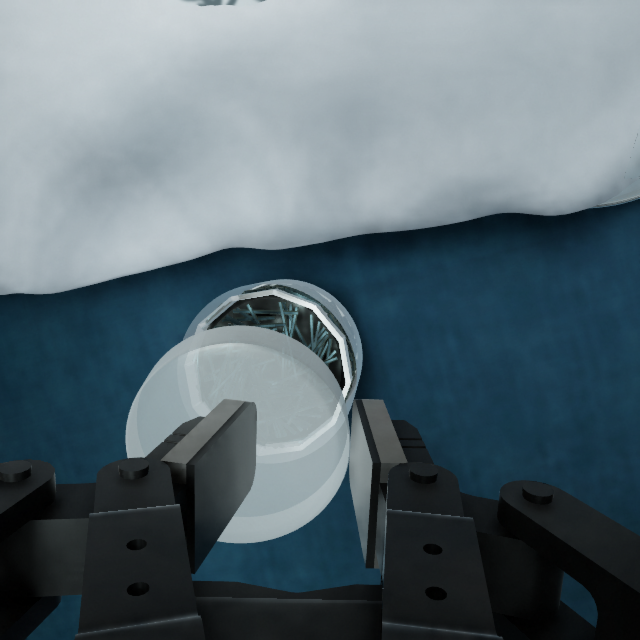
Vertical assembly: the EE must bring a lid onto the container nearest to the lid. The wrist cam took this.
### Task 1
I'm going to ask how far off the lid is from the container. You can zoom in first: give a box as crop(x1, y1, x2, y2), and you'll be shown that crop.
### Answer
crop(50, 240, 420, 610)
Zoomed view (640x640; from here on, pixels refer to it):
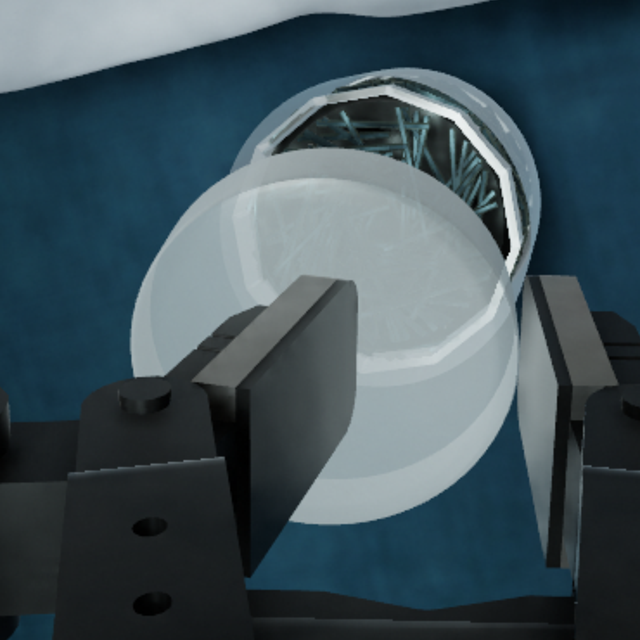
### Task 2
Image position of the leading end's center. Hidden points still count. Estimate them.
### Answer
(333, 321)
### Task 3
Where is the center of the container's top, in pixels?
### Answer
(374, 231)
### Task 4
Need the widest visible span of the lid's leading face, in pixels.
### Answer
366
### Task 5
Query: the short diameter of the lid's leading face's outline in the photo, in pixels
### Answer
328
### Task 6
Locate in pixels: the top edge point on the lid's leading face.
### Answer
(327, 147)
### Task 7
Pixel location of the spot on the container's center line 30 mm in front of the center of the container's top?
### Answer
(333, 270)
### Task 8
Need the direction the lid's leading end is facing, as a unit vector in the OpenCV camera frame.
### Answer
[-0.02, -0.30, 0.96]
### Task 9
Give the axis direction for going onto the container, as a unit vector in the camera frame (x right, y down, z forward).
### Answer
[0.11, -0.09, 0.99]
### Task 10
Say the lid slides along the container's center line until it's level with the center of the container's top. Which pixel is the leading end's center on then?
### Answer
(359, 292)
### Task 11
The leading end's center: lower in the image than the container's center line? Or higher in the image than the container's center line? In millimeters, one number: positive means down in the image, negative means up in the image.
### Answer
10.1
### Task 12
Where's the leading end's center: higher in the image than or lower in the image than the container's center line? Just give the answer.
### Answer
Lower
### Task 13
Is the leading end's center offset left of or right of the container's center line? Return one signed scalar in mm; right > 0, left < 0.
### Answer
-2.6
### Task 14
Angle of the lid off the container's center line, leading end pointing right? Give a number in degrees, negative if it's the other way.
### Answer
-7
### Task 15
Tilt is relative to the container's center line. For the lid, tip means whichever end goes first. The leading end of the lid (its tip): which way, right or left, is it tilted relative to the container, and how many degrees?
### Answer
Left, 7°
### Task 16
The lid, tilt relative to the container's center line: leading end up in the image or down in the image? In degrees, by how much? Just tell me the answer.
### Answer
12 deg up
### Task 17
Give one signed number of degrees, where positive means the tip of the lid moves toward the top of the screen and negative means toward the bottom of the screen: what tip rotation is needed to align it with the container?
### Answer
-12
